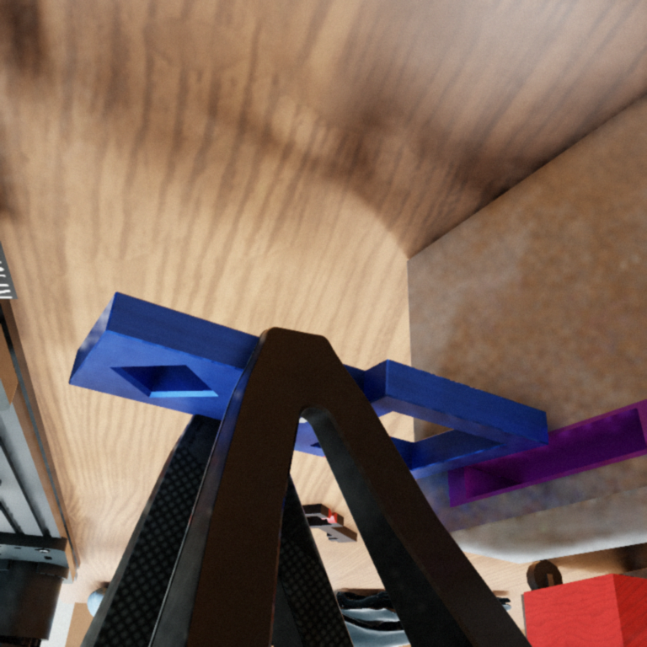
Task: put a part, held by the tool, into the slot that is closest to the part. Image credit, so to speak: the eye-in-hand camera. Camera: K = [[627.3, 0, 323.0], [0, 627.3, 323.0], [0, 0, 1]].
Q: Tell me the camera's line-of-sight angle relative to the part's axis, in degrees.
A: 48.4 degrees
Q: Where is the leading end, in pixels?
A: (474, 448)
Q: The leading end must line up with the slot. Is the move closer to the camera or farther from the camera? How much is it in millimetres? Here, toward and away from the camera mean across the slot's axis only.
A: Closer, 17.1 mm
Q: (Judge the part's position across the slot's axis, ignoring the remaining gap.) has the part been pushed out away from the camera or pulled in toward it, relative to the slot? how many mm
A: pushed out away from the camera, 17.1 mm
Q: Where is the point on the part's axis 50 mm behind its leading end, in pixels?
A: (279, 394)
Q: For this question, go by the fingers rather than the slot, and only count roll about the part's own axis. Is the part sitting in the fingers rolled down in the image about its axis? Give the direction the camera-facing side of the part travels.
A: Yes
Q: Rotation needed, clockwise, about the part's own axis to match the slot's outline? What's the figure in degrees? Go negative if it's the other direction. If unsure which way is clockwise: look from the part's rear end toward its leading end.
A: -4.8
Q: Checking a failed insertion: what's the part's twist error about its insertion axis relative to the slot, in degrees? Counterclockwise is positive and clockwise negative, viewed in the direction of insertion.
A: -4.8°
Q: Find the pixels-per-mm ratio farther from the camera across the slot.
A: 4.1
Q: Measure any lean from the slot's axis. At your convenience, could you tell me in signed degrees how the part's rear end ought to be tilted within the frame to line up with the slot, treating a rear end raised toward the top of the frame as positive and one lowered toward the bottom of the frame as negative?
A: +2.4°
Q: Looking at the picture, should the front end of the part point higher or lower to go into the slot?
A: lower
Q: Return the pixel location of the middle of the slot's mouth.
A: (543, 457)
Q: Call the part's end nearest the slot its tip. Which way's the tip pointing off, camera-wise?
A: Toward the camera.
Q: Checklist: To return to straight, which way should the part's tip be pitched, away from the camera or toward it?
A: The tip should be pitched 3.8° away from the camera.
